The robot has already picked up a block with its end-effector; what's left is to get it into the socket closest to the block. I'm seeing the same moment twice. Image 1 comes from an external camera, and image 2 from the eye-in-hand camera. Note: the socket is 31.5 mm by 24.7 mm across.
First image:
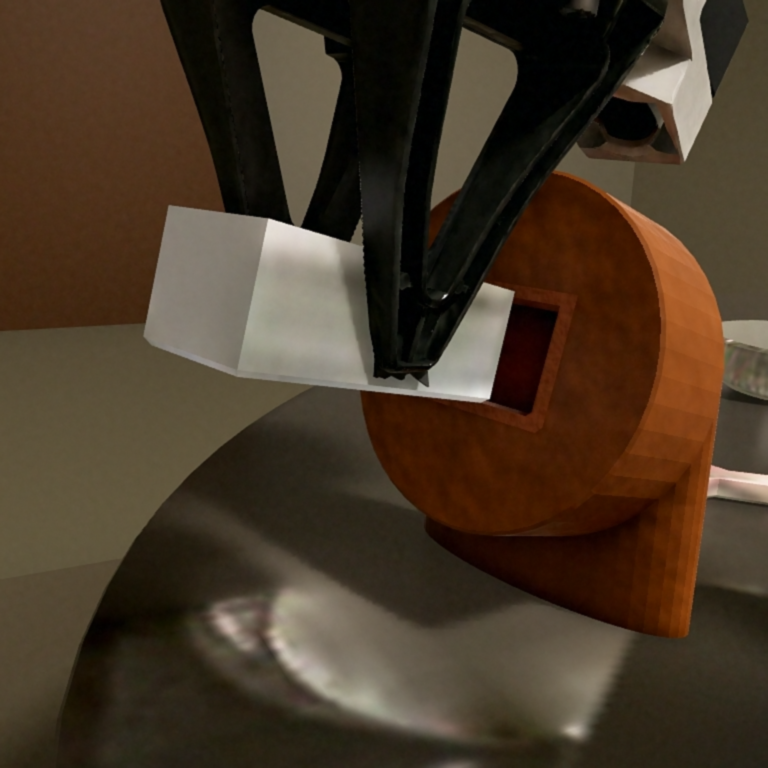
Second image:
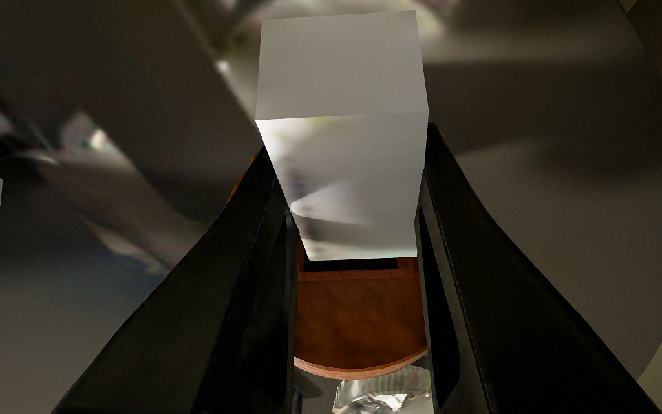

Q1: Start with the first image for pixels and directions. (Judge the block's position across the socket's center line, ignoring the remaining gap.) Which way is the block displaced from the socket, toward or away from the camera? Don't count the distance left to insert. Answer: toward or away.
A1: away
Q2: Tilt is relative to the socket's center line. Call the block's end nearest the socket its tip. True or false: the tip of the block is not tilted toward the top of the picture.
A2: False
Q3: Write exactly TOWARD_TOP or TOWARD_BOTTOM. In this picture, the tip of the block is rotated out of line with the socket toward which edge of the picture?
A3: TOWARD_TOP
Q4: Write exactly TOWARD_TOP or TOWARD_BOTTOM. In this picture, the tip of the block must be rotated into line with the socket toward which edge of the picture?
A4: TOWARD_BOTTOM
